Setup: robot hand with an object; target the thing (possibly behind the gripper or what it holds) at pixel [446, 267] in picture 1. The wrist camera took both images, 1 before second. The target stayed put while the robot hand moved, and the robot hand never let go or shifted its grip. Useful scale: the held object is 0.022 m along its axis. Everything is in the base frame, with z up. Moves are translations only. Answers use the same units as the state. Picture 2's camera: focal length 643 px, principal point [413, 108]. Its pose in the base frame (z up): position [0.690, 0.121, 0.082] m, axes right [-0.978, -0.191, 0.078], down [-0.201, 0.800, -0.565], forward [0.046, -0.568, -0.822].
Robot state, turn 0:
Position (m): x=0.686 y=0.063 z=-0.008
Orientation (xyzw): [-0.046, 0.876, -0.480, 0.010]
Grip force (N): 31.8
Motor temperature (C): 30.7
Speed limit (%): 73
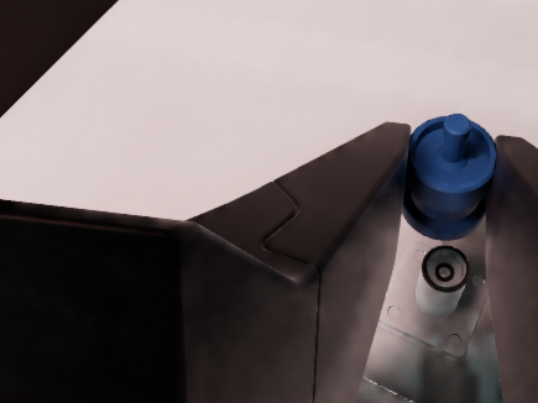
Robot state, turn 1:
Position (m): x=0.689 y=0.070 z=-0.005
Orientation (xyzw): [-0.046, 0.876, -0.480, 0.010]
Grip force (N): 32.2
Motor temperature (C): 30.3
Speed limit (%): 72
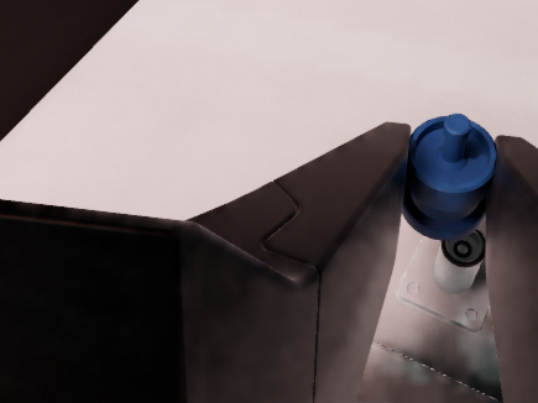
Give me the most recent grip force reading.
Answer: 32.2 N

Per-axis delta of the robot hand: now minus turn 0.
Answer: x=0.003 y=0.007 z=0.003
